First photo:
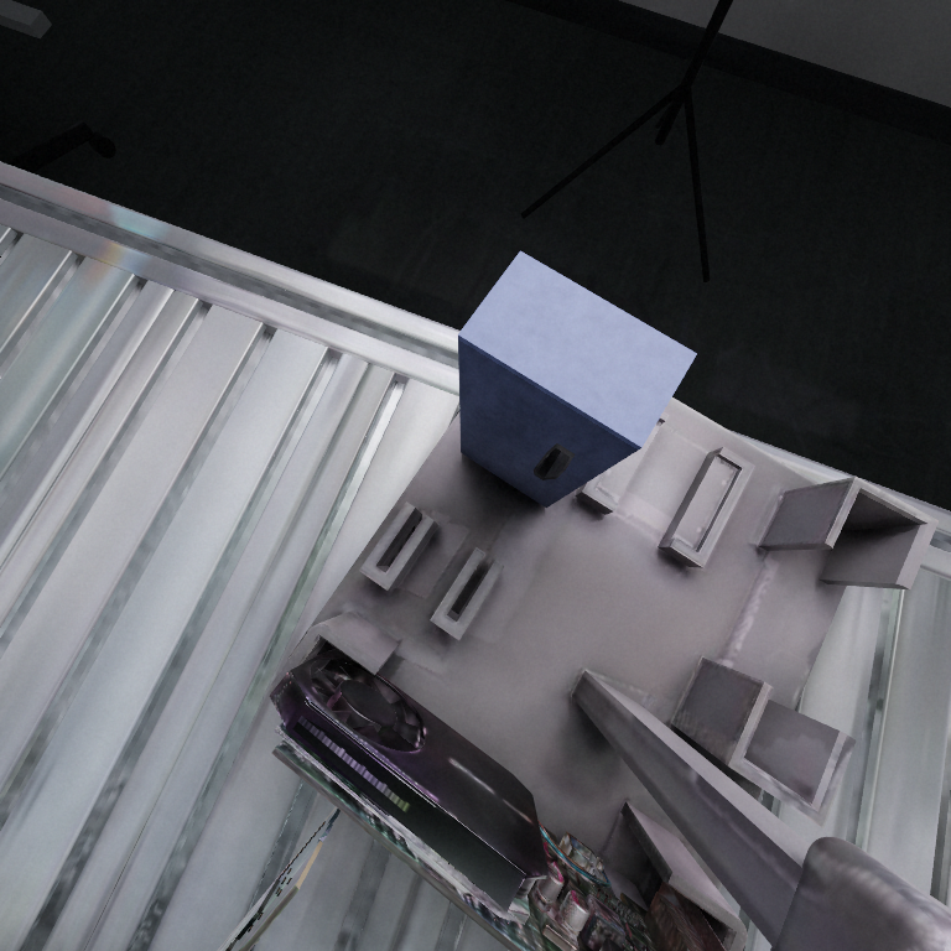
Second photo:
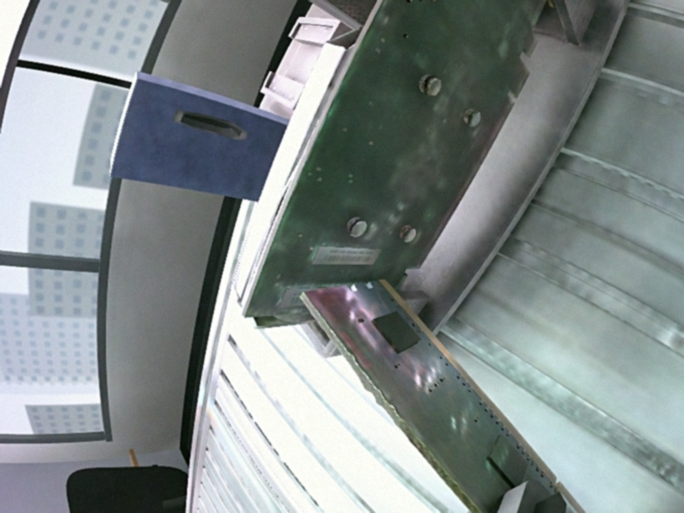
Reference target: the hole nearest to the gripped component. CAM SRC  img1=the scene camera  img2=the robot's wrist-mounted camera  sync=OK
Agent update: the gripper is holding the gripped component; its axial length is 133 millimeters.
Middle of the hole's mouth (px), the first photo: (551, 466)
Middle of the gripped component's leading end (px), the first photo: (324, 836)
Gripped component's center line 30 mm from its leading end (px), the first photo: (256, 920)
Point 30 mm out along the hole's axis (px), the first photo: (506, 538)
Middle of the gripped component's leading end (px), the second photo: (348, 286)
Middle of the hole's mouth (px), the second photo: (212, 124)
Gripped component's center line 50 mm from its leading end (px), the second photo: (492, 457)
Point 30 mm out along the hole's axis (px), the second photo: (227, 142)
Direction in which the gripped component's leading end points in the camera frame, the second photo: [-0.58, -0.69, 0.44]
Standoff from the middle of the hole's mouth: 130 mm
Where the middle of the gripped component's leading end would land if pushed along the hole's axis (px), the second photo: (210, 121)
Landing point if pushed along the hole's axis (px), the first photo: (556, 467)

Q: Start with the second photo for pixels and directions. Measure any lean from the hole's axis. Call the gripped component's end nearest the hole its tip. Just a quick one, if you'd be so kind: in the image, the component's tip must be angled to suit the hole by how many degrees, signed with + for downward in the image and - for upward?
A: +10°

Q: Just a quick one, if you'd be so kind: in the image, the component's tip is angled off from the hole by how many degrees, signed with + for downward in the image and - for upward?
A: -10°

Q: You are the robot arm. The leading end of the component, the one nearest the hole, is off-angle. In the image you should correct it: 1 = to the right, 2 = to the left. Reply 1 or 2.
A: 1

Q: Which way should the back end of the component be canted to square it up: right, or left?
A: It should be canted left.

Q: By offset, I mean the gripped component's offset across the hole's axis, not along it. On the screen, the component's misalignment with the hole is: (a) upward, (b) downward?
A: (a) upward

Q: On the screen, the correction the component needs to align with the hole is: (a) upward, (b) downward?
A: (b) downward

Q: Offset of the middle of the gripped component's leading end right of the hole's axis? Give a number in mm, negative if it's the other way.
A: -1
